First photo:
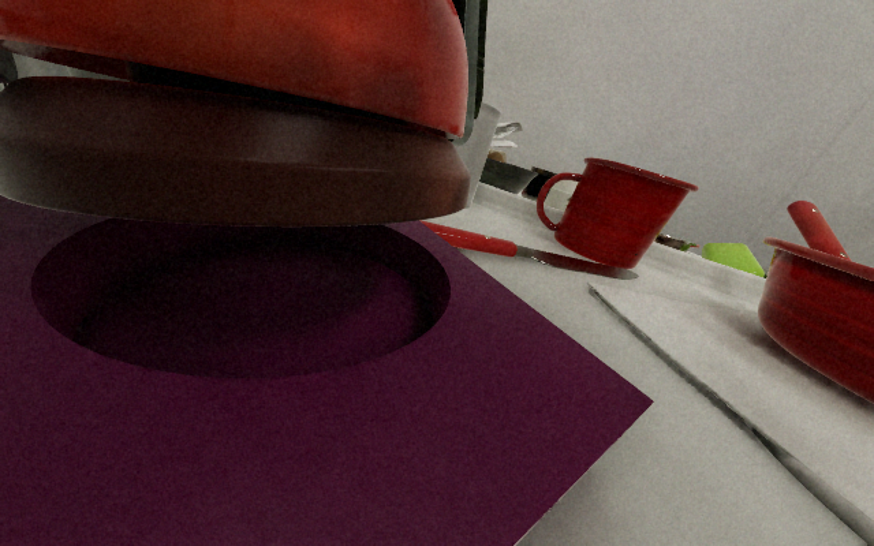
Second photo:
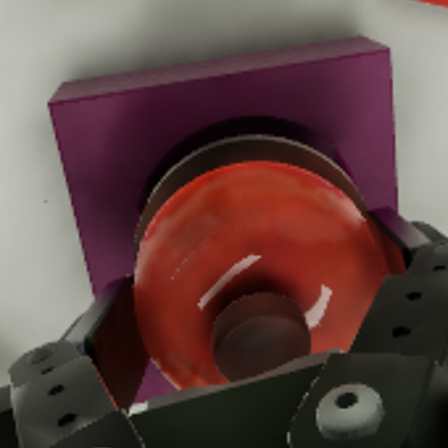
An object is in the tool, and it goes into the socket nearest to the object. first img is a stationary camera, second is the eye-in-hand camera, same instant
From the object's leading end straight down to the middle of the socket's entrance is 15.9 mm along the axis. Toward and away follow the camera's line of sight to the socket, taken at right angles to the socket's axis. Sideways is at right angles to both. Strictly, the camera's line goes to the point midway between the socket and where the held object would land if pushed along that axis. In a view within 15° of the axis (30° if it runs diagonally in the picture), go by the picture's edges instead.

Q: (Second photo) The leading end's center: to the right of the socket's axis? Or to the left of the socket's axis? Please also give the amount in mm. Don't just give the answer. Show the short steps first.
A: Leading end at [255, 250], socket at [250, 222]
Gap along the axis ≈ 15.9 mm
Pushed straight in, it lands at [247, 223]
Its miss has a component of 3.0 px to the left
Scale that way ≈ 3.01 px/mm
Offset = 3.0 / 3.01 = 1.0 mm
=> Left, 1.0 mm
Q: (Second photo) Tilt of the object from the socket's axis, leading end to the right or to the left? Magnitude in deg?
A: Right, 5°
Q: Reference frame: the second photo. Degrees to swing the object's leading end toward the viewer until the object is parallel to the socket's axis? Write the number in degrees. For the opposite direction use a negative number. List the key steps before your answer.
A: Leading end at [255, 250]
30 mm back along its center line: [260, 305]
If it were straight, that would be at [275, 319]
The difference has a component of 16.4 px toward the viewer
At about 3.38 px/mm, that's 16.4 / 3.38 = 4.9 mm
Its back end leans asin(4.9 / 30) = 9° that way, so its leading end points away from the viewer
=> 9
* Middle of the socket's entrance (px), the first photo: [303, 252]
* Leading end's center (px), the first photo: [302, 186]
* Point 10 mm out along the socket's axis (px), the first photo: [306, 212]
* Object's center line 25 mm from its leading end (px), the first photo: [289, 42]
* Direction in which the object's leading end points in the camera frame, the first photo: [-0.10, 0.92, 0.39]
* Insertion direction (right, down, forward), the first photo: [-0.27, 0.86, 0.43]
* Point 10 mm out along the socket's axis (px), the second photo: [255, 239]
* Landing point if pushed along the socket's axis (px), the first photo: [299, 252]
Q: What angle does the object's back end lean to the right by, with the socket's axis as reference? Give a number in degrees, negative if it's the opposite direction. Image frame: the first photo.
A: -8
